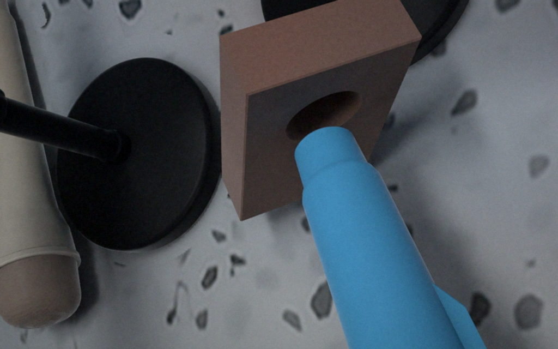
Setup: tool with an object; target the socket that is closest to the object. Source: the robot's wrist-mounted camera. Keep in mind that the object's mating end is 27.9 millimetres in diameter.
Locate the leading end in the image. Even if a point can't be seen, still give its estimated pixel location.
[323, 145]
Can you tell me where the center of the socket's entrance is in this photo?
[324, 116]
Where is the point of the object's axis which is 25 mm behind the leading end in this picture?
[345, 198]
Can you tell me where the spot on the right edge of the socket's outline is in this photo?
[361, 97]
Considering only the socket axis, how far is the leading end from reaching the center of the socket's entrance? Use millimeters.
10 mm
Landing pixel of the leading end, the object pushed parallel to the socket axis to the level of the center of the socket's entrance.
[311, 122]
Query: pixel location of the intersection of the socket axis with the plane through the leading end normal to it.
[335, 139]
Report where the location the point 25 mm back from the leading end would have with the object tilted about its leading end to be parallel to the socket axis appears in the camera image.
[352, 204]
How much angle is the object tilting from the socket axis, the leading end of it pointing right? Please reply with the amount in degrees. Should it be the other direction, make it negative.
+3
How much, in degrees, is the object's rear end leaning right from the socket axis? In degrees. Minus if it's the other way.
-3
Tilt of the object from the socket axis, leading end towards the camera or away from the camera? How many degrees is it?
16 degrees away
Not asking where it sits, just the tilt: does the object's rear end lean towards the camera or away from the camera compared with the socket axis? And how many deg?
16 degrees towards
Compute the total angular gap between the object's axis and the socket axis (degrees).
16
